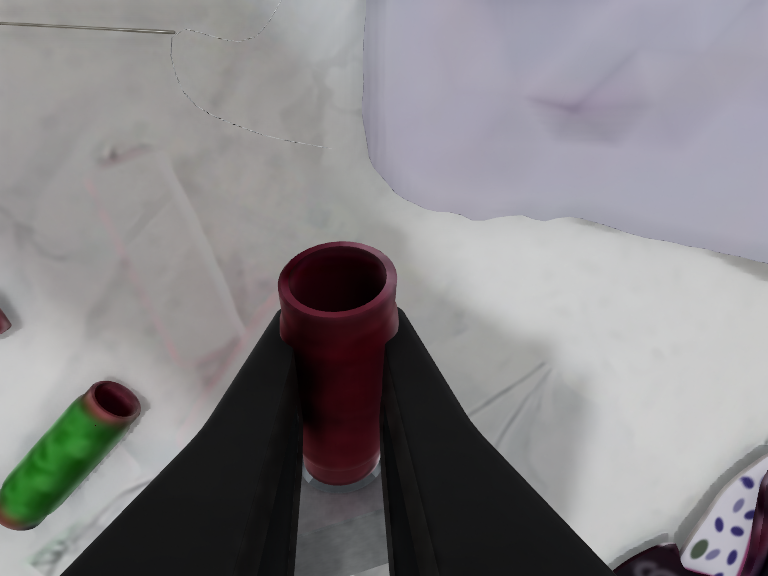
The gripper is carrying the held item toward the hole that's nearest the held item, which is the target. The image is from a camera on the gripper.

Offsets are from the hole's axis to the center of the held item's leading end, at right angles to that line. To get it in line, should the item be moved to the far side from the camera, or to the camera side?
To the far side from the camera, 2 mm.

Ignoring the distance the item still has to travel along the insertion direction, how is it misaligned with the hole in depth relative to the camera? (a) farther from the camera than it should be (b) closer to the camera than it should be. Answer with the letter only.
b

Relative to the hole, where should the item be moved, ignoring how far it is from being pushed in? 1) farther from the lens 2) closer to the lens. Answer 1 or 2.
1

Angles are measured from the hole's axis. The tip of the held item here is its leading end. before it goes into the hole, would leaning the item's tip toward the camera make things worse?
no

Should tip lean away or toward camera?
toward
